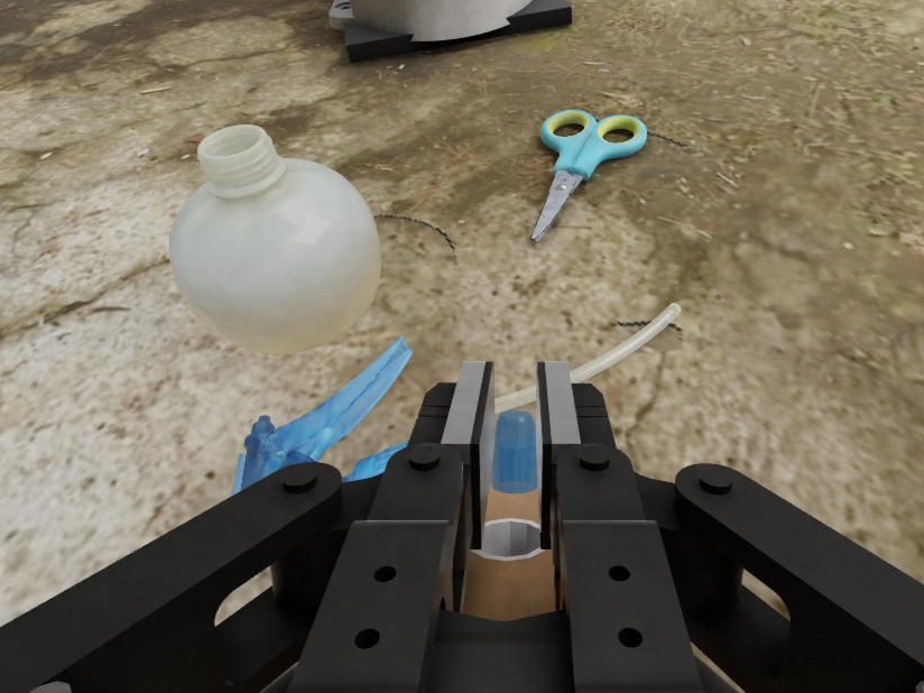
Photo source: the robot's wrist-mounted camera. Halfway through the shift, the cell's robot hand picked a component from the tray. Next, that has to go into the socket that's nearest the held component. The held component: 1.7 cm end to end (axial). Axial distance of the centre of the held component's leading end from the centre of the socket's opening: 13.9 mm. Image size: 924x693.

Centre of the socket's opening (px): (508, 538)
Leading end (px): (514, 486)
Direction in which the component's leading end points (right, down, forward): [-0.01, 1.00, 0.05]
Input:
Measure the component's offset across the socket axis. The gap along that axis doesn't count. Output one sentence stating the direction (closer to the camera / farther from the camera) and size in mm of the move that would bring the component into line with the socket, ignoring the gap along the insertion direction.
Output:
Move it 2.1 mm farther from the camera.
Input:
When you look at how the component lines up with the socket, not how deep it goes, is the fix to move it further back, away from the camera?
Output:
Yes
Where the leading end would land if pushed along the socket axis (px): (515, 542)
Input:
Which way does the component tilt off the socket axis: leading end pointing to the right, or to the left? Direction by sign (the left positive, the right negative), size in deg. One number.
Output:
1
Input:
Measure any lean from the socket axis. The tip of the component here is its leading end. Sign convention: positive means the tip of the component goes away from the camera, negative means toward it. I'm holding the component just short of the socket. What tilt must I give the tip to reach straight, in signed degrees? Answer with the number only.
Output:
4
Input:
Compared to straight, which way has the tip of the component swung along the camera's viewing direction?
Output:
Toward the camera
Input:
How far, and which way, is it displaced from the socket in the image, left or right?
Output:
1.6 mm right
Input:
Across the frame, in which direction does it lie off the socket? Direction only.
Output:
right
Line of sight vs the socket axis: 63 deg
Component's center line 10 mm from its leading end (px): (515, 443)
